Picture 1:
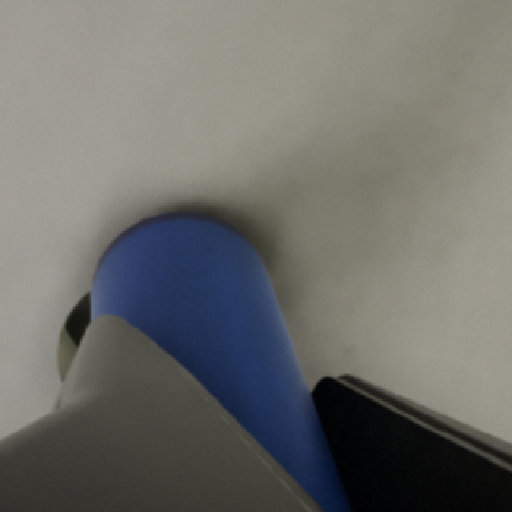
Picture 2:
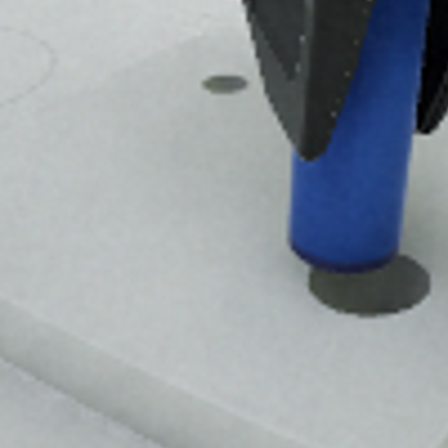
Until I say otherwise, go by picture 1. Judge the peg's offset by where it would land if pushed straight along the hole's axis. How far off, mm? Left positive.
-3.8 mm
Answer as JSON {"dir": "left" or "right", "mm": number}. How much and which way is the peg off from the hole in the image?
{"dir": "right", "mm": 3.8}
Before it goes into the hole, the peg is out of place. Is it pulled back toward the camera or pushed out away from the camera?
Pulled back
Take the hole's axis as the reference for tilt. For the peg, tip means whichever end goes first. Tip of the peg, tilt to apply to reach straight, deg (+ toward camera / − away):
-5°
